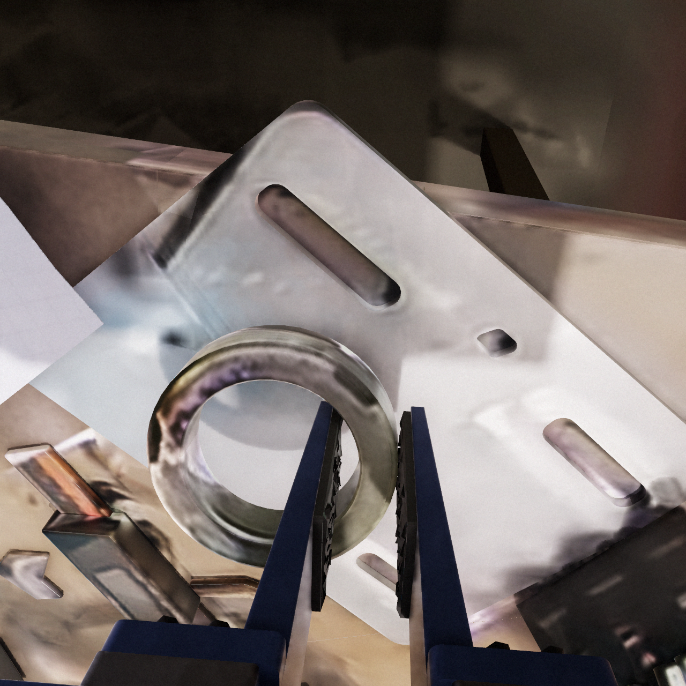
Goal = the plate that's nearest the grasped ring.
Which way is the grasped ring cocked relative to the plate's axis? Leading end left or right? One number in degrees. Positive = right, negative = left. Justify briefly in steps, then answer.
Leading end at (279, 438)
10 mm back along its center line: (273, 454)
If it were straight, that would be at (272, 460)
The difference has a component of 0.1 px right
At about 3.64 px/mm, that's 0.1 / 3.64 = 0.0 mm
Its rear end leans asin(0.0 / 10) = 0° that way
=> 0
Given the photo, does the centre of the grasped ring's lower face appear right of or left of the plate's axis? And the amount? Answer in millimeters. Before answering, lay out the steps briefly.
Leading end at (279, 438), plate at (369, 425)
Gap along the axis ≈ 29.3 mm
Pushed straight on, it lands at (297, 382)
Its miss has a component of 79.3 px left
Scale that way ≈ 3.02 px/mm
Offset = 79.3 / 3.02 = 26.3 mm
=> Left, 26.3 mm
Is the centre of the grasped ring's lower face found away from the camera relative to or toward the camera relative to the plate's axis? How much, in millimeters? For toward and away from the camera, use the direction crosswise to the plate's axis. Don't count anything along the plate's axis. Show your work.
Leading end at (279, 438), plate at (369, 425)
Gap along the axis ≈ 29.3 mm
Pushed straight on, it lands at (297, 382)
Its miss has a component of 25.8 px toward the camera
Scale that way ≈ 2.46 px/mm
Offset = 25.8 / 2.46 = 10.5 mm
=> Toward, 10.5 mm
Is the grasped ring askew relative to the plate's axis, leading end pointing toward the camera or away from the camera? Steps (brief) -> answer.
If it were straight, the grasped ring would be seen about 40° from end-on
It's seen about 28° from end-on
Its rear end leans 40 - 28 = 12° toward the camera, so its leading end points away from the camera
=> Away
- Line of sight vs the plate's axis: 37°
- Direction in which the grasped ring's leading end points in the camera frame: [0.07, -0.31, 0.95]
